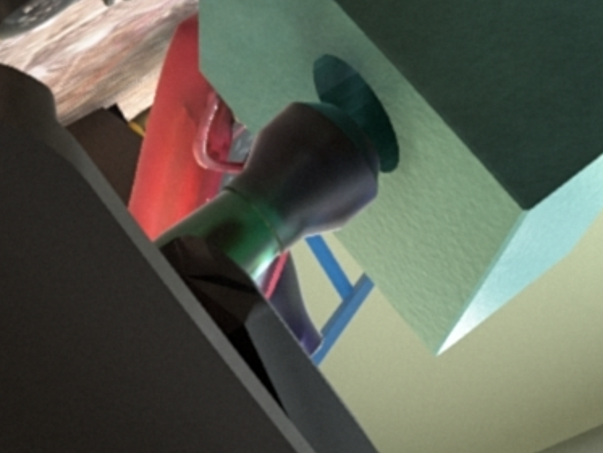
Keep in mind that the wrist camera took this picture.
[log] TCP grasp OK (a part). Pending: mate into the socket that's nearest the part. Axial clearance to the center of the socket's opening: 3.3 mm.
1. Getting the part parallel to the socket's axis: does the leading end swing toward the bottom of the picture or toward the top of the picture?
down
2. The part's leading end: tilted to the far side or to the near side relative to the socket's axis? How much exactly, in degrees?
0.3° to the far side
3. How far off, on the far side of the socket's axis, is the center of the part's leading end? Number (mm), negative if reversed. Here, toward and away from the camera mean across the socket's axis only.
-0.3
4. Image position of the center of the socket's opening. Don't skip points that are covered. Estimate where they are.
[355, 114]
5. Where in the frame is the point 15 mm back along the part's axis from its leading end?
[275, 201]
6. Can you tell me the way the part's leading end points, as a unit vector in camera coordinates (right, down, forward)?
[0.73, -0.61, 0.31]
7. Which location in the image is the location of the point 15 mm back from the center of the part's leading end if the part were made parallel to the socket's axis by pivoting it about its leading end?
[267, 190]
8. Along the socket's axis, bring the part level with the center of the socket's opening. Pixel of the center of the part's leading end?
[364, 127]
